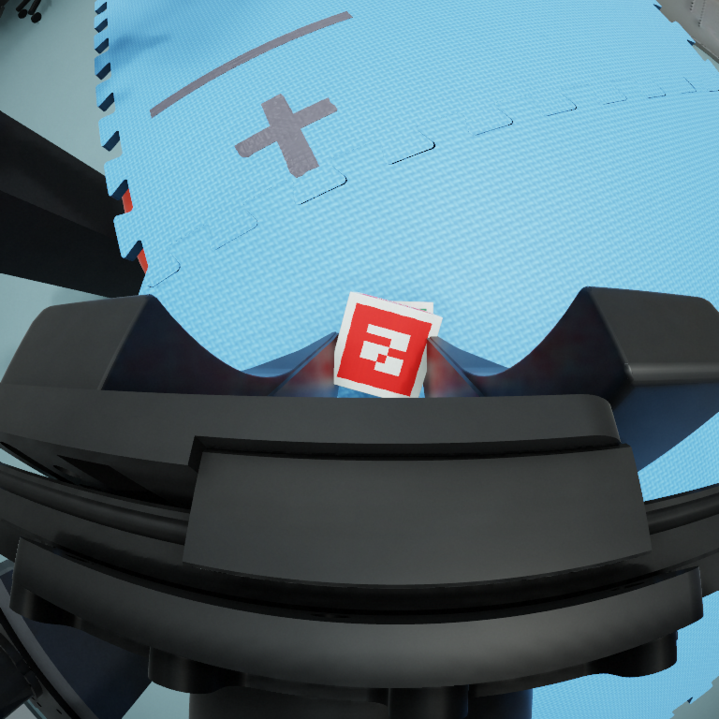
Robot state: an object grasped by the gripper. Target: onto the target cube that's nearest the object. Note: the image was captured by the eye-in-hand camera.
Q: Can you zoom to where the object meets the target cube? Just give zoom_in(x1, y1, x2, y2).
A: zoom_in(270, 220, 450, 400)
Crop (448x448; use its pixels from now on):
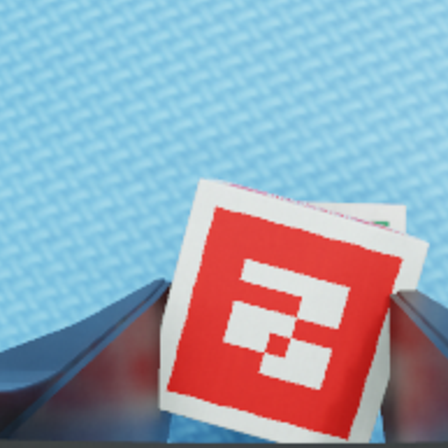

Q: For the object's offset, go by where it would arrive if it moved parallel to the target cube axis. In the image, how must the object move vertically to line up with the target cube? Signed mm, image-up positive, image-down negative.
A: +0.7 mm

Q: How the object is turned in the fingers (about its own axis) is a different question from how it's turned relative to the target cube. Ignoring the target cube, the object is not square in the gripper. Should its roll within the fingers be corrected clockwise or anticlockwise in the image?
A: Anticlockwise

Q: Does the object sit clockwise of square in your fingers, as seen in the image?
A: Yes

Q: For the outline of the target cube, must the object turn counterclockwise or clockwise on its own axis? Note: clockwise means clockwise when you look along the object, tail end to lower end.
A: Counterclockwise

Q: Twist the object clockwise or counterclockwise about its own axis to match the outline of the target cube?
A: Counterclockwise

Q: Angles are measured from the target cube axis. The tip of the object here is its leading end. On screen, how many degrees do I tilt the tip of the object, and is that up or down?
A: 11°, down

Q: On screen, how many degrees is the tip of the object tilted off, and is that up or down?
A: 11°, up

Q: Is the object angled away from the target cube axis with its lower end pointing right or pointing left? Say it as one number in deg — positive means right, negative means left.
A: -1
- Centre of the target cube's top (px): (312, 293)
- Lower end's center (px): (282, 295)
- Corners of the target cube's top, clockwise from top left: (222, 198), (406, 203), (403, 389), (217, 384)
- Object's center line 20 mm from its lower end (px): (283, 312)
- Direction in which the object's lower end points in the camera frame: [0.06, -0.18, 0.98]

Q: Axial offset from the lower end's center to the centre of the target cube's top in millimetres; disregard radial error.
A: Hard to tell when looking along the axis: about 0 to 8 mm. A look from the side would help.
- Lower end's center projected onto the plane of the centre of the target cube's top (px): (283, 297)
